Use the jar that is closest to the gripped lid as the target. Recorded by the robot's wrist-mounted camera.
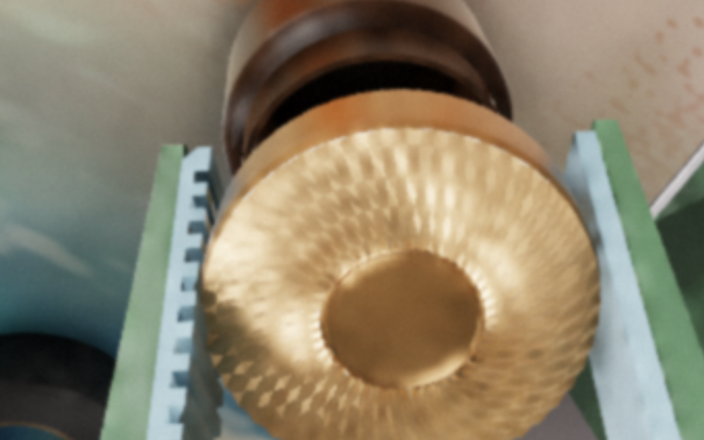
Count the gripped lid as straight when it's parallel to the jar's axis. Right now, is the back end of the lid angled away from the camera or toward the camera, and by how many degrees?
Toward the camera, 7.1 degrees

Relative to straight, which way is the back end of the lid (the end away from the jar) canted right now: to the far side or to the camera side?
Camera side

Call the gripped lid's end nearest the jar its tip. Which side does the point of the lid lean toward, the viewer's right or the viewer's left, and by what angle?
The viewer's right, 3.4°

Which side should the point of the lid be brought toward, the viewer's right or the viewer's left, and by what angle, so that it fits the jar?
The viewer's left, 3.4°

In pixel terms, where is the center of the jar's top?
(378, 175)

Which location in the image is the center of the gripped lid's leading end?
(397, 261)

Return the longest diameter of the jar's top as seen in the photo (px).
271

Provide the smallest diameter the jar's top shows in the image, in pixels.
226

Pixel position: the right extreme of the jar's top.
(511, 148)

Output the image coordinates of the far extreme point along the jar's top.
(399, 281)

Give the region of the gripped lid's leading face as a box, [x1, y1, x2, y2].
[212, 89, 582, 414]

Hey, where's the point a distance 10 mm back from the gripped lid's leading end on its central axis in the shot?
(401, 303)

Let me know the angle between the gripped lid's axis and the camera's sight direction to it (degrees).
33.4

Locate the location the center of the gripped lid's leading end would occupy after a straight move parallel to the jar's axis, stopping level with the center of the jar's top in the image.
(379, 175)

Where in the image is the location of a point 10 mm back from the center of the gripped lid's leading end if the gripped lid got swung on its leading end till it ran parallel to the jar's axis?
(406, 309)

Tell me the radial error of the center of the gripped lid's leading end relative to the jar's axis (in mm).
0.3
